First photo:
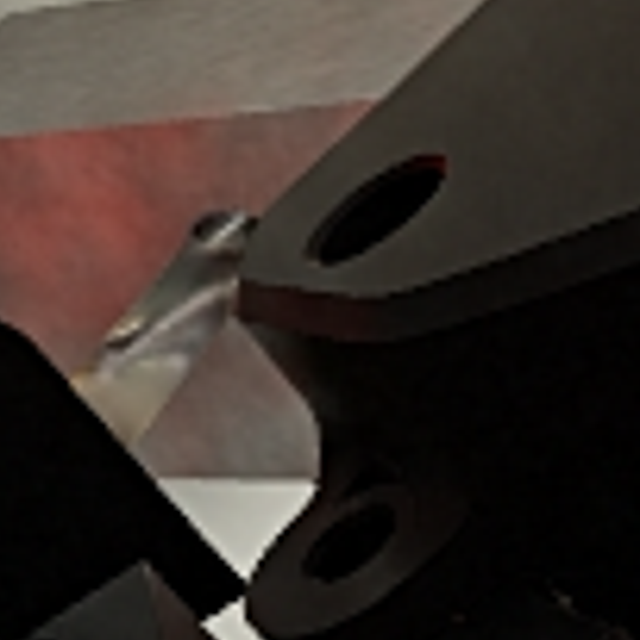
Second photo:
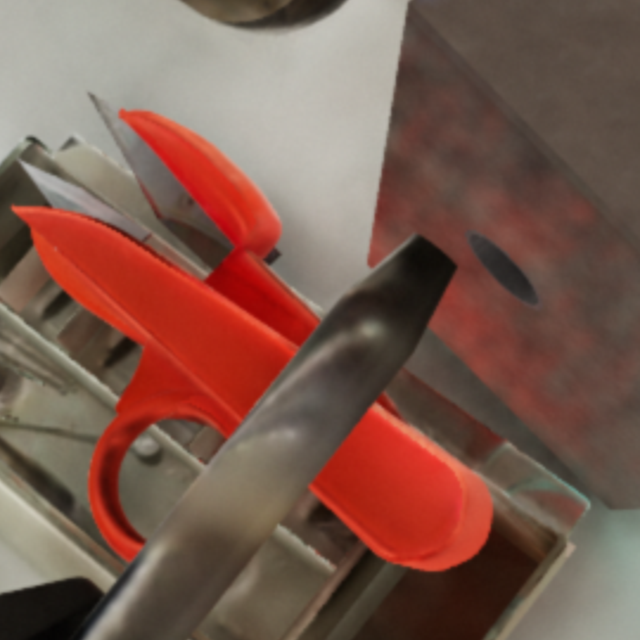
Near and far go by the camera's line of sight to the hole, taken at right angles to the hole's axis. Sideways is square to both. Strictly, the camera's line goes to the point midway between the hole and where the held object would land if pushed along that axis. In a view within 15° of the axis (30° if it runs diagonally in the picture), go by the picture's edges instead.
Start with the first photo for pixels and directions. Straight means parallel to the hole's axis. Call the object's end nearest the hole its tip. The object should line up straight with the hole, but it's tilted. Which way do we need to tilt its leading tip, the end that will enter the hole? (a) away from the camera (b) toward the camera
a
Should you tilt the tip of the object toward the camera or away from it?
away
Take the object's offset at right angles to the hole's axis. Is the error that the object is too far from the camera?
No
